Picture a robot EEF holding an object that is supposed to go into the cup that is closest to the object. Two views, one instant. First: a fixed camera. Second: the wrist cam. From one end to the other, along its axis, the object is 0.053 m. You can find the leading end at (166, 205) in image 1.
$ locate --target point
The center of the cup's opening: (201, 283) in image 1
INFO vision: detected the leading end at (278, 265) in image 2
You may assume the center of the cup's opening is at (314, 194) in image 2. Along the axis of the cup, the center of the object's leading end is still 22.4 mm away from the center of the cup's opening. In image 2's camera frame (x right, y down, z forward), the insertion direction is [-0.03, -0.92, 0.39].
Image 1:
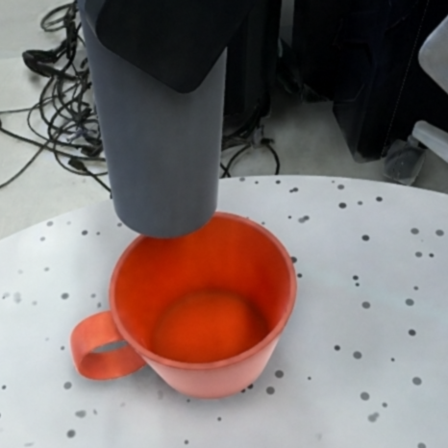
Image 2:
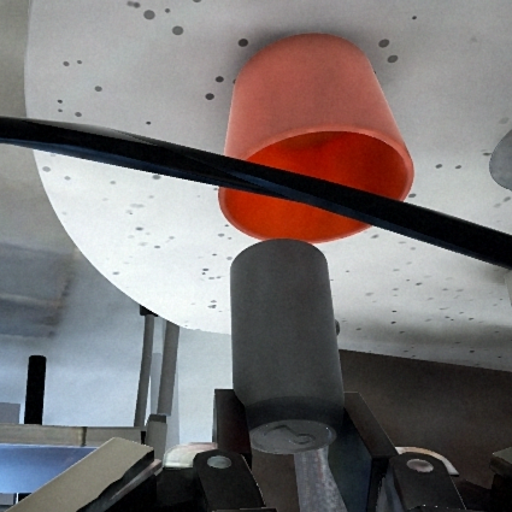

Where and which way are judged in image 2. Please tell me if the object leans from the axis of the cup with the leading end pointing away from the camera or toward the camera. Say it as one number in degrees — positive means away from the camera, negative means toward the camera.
8

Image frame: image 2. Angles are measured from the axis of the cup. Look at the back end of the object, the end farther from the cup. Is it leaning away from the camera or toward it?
Toward it

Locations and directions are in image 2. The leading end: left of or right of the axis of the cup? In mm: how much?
Left, 12.6 mm

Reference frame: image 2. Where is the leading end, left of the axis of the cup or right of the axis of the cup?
Left
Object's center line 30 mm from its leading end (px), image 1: (159, 96)
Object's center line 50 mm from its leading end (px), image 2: (290, 425)
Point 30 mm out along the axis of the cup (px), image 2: (325, 283)
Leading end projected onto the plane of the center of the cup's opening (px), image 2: (272, 200)
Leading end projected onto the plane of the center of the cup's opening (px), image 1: (177, 257)
